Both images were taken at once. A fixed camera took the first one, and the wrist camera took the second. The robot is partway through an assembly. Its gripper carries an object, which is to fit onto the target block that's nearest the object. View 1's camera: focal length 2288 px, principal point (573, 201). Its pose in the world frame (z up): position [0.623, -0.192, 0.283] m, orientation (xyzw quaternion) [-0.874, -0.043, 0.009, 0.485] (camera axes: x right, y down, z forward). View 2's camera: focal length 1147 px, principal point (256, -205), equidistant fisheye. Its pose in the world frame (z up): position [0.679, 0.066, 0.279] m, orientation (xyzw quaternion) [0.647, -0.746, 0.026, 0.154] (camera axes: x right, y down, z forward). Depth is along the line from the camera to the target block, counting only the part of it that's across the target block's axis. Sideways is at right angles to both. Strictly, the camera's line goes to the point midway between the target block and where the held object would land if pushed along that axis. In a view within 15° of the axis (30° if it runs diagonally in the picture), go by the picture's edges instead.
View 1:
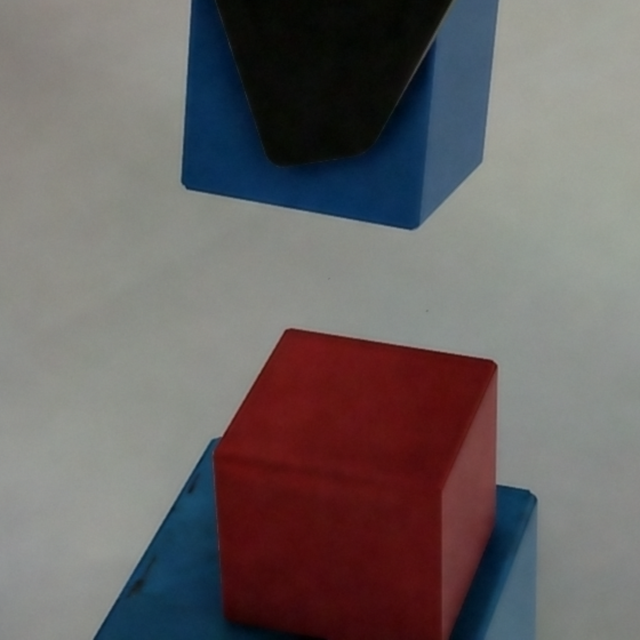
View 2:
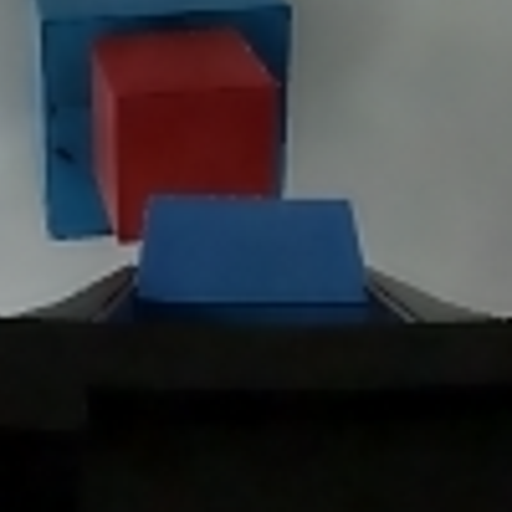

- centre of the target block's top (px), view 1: (359, 403)
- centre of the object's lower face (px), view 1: (337, 177)
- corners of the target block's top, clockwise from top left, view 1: (285, 323), (500, 358), (440, 492), (208, 452)
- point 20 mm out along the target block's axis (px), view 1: (355, 274)
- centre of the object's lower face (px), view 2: (246, 279)
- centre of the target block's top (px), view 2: (197, 167)
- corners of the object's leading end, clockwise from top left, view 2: (147, 191), (351, 196), (338, 357), (147, 353)
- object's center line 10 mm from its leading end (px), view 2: (246, 316)
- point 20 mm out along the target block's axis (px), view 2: (225, 223)
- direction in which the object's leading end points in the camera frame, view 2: [-0.01, -0.13, 0.99]
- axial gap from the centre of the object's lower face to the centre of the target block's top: 33.7 mm
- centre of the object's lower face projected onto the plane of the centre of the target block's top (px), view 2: (196, 177)
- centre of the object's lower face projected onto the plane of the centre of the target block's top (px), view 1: (344, 400)
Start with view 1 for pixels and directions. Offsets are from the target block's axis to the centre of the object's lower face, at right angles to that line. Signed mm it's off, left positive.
1.8 mm
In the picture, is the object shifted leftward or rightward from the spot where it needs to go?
It's shifted leftward.
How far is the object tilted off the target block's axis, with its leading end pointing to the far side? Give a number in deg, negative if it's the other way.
-13
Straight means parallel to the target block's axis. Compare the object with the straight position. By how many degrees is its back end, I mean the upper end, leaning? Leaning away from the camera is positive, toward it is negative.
+13°
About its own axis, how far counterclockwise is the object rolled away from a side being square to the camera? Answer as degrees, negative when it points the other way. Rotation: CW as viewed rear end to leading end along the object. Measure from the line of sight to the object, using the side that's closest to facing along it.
-17
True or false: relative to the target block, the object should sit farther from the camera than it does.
False
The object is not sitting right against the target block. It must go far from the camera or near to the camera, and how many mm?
Near to the camera, by 0.8 mm.
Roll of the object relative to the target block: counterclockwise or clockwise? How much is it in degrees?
clockwise, 1 degree
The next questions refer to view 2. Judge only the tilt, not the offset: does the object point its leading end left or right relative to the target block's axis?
right
